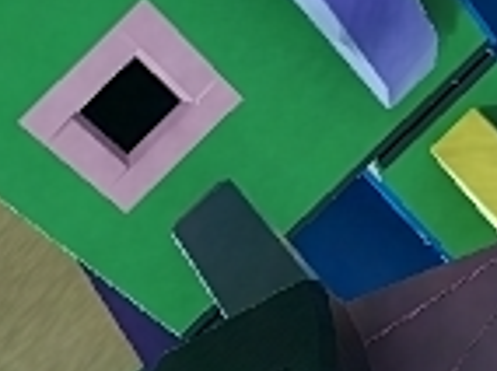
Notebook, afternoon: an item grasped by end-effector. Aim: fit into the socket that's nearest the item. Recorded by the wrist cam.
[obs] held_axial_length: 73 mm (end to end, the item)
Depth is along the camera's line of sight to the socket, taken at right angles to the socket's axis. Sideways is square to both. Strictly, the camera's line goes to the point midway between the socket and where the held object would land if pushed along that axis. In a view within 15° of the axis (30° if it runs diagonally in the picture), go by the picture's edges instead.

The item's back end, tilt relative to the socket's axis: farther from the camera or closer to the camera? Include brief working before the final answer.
If it were straight, the item would be seen about 41° from end-on
It's seen about 27° from end-on
Its back end leans 41 - 27 = 14° closer to the camera, so its leading end points farther from the camera
So: closer
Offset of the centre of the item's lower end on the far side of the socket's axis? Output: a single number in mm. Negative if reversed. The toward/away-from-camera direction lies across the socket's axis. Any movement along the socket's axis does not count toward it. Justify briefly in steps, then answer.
Leading end at (216, 219), socket at (134, 110)
Gap along the axis ≈ 25.7 mm
Pushed straight in, it lands at (141, 126)
Its miss has a component of 17.1 px farther from the camera
Scale that way ≈ 5.78 px/mm
Offset = 17.1 / 5.78 = 3.0 mm
So: 3.0
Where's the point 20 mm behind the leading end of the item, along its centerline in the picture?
(262, 282)
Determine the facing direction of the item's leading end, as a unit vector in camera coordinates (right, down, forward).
[-0.30, -0.38, 0.88]
